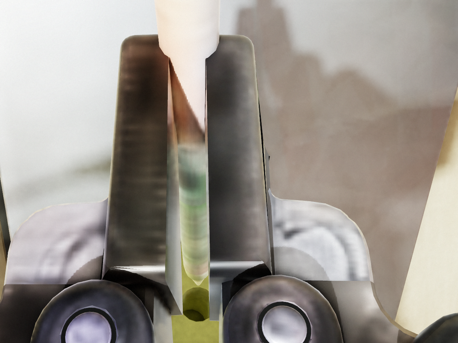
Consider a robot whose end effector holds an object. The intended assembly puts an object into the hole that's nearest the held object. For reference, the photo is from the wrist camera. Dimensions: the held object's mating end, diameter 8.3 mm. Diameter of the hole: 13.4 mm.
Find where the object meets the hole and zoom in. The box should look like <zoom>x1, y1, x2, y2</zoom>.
<zoom>130, 213, 260, 343</zoom>
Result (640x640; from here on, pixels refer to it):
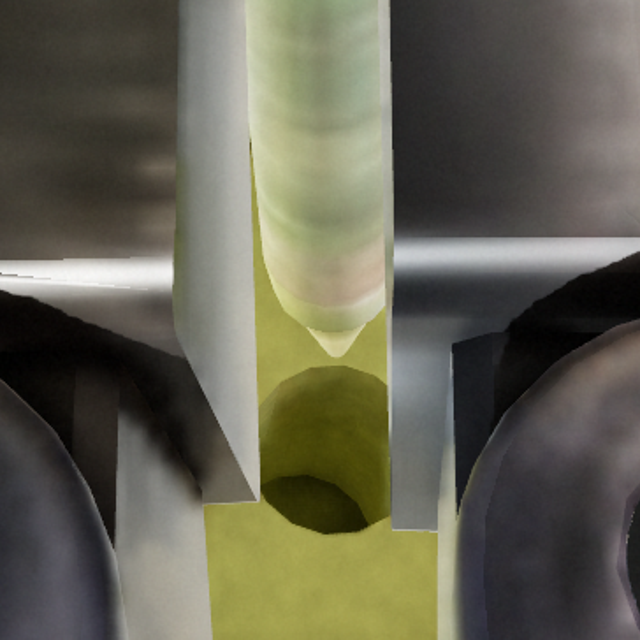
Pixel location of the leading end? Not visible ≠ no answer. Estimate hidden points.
(336,347)
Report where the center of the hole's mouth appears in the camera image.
(334,448)
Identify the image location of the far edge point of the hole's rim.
(360,369)
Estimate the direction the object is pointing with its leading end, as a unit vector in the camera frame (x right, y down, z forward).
[-0.04, 0.50, 0.86]
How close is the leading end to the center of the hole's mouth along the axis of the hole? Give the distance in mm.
36.5 mm
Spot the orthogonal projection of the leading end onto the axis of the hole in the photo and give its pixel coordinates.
(391,287)
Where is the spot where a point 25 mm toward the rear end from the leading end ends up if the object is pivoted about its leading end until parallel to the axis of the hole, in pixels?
(382,205)
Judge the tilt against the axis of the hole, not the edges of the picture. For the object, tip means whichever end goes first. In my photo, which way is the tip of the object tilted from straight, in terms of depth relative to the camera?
Away from the camera
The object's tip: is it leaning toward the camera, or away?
away
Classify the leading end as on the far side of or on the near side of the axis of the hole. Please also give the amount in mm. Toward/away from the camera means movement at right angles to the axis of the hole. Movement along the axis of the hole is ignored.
5.2 mm to the near side
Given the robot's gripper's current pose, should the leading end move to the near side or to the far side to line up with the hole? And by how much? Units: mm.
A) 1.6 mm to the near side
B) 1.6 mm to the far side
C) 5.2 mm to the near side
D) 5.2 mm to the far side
D
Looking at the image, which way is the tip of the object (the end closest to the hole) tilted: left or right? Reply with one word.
right
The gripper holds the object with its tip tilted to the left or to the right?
The tip is tilted to the right.
